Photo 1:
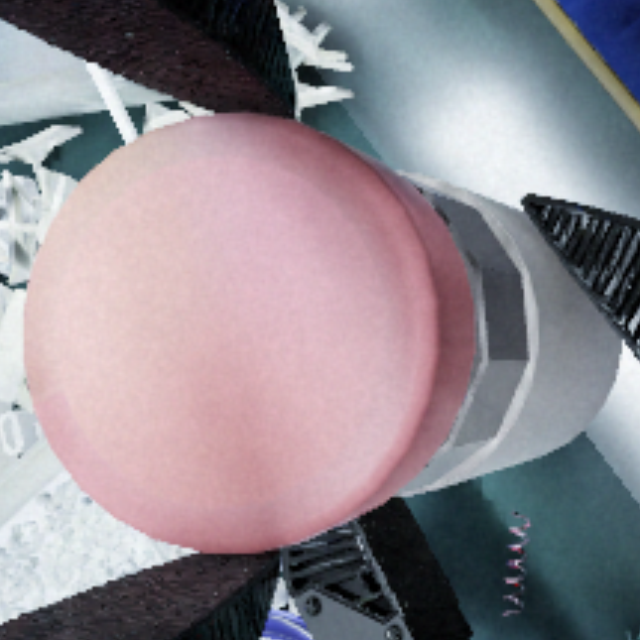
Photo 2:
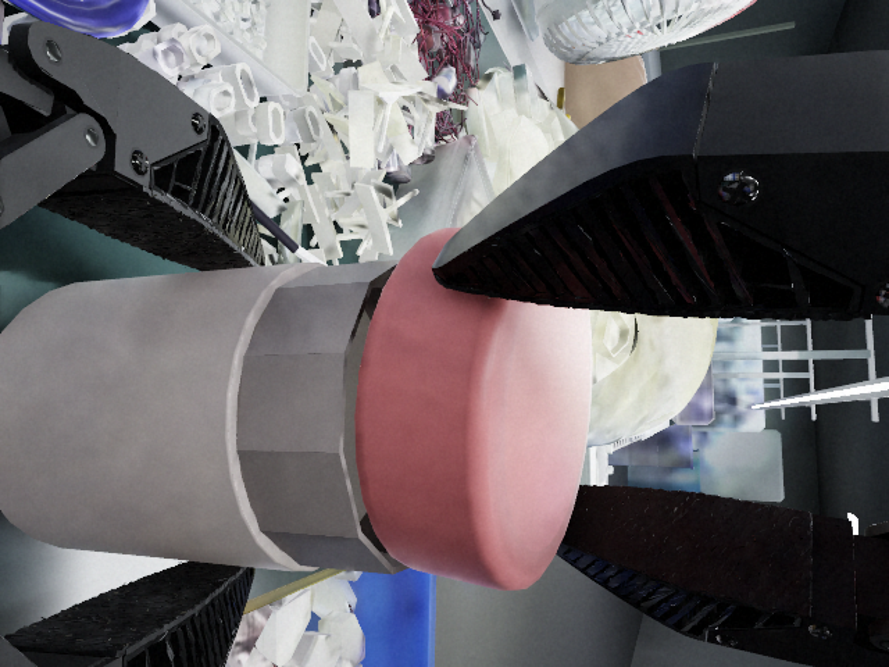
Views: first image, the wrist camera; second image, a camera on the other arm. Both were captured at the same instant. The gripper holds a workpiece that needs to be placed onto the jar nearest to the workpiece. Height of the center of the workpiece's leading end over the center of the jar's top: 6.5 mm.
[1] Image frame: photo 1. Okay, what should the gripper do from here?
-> Swing the workpiece's back end 7.5° away from the viewer, pivoting on its leading end. Move the workpiece 5.1 mm toward the viewer. Then slide it straight on.
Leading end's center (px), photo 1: (287, 332)
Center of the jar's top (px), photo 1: (327, 332)
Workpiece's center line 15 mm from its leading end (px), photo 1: (250, 332)
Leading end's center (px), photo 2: (445, 395)
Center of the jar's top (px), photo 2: (415, 412)
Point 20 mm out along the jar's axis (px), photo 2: (496, 413)
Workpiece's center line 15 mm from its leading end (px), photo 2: (504, 401)
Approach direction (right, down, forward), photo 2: [-0.94, 0.03, 0.35]
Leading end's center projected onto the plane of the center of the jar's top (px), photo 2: (420, 395)
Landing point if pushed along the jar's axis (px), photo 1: (305, 333)

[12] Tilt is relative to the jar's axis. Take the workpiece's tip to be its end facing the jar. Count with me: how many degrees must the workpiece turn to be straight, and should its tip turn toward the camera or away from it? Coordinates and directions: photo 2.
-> 5.3 degrees, toward the camera.

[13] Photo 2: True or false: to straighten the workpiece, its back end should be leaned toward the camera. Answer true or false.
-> false
